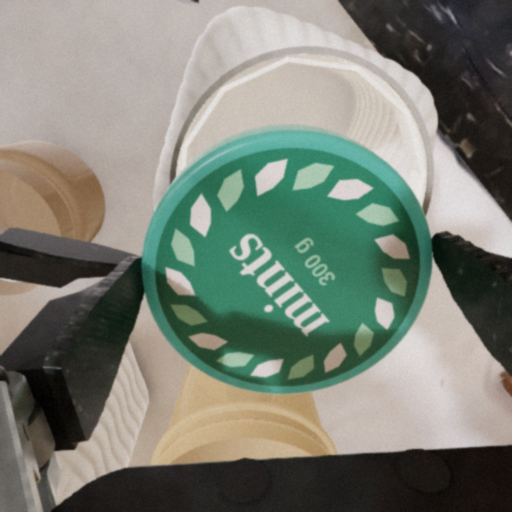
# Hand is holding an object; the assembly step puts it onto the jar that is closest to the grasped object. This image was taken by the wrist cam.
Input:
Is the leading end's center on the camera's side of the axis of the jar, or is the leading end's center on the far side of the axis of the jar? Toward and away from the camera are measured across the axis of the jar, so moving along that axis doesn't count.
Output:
far side

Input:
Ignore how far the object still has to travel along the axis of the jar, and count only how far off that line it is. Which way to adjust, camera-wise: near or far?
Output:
Near.

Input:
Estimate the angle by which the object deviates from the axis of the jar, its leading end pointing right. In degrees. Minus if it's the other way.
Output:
0

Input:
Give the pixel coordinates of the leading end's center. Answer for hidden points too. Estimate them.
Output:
[284, 264]

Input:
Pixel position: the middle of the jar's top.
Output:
[301, 193]

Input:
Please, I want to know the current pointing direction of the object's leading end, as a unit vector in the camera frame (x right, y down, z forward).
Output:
[-0.01, -0.40, 0.92]

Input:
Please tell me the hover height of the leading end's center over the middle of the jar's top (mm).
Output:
7.8

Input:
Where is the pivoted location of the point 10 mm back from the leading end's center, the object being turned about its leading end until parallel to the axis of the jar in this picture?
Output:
[287, 278]

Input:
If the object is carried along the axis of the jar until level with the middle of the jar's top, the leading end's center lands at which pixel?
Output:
[282, 255]
